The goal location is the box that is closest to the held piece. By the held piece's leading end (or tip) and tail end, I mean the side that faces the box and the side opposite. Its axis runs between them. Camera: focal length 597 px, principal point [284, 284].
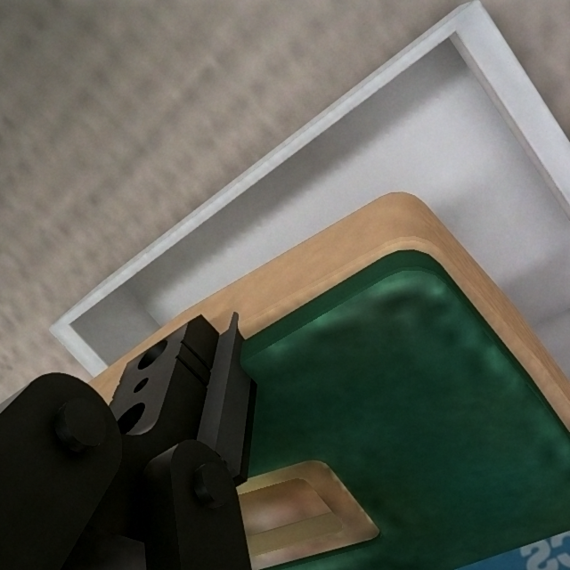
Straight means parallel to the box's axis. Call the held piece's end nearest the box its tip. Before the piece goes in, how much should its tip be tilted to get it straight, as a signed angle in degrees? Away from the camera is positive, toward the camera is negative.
+6.2°
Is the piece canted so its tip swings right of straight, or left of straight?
Left
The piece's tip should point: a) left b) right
b
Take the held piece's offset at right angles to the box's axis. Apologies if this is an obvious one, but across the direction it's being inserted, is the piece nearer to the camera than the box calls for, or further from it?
further
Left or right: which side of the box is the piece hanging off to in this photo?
left
